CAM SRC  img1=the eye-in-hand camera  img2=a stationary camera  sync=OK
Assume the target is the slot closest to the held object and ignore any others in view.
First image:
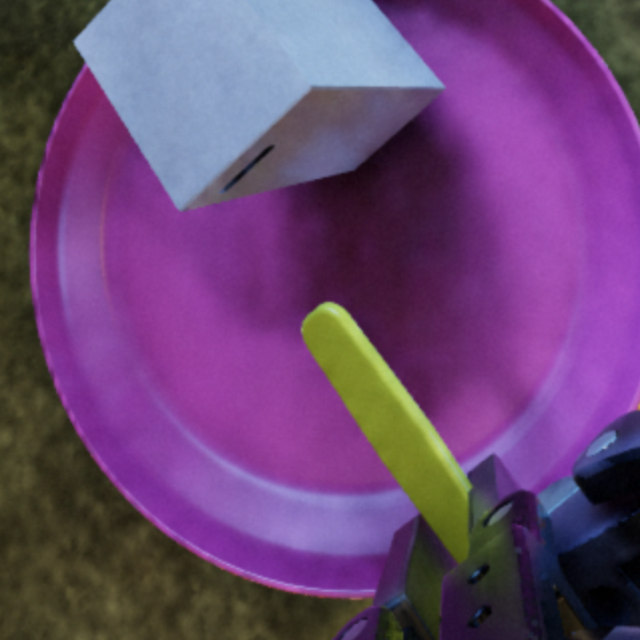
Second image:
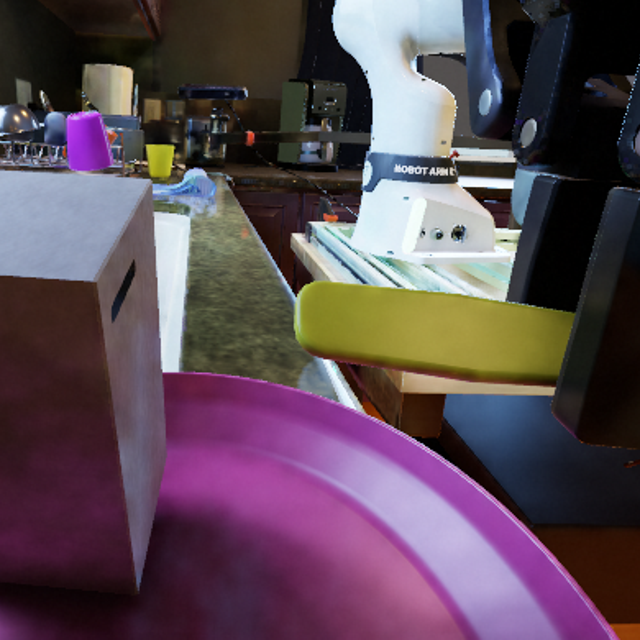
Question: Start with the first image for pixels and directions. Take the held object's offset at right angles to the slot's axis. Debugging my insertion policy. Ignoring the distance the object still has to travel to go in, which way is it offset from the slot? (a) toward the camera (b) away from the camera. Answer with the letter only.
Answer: b
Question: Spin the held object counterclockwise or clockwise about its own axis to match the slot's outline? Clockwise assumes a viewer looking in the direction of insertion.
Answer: clockwise
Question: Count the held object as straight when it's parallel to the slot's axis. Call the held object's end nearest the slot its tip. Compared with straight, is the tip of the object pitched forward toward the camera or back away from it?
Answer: The tip is pitched forward toward the camera.
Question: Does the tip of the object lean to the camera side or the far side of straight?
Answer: It leans to the camera side, by 3.6°.
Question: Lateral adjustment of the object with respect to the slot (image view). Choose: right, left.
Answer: Right
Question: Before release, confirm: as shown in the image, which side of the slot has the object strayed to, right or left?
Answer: Left
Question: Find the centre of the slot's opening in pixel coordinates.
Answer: (246, 169)
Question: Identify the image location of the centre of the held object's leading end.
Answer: (313, 310)
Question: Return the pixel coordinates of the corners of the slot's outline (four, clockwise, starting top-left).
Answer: (216, 194), (268, 145), (276, 144), (226, 192)
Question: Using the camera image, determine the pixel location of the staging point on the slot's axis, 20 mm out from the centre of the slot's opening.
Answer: (300, 248)
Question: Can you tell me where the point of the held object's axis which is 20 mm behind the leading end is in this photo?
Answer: (375, 400)
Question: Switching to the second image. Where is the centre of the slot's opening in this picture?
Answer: (124, 288)
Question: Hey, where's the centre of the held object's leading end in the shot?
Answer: (295, 314)
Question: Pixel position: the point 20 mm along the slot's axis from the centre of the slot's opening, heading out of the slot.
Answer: (232, 296)
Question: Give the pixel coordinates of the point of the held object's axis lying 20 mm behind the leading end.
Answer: (411, 329)
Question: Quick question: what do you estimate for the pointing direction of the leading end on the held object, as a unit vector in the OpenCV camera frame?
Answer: [-0.99, -0.13, 0.02]
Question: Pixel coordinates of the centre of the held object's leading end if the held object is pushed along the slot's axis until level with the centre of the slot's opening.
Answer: (116, 301)
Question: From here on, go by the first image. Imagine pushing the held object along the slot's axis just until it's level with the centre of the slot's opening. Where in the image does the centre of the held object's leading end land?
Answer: (229, 184)
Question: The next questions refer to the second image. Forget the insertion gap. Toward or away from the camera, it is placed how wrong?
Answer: Too much toward the camera
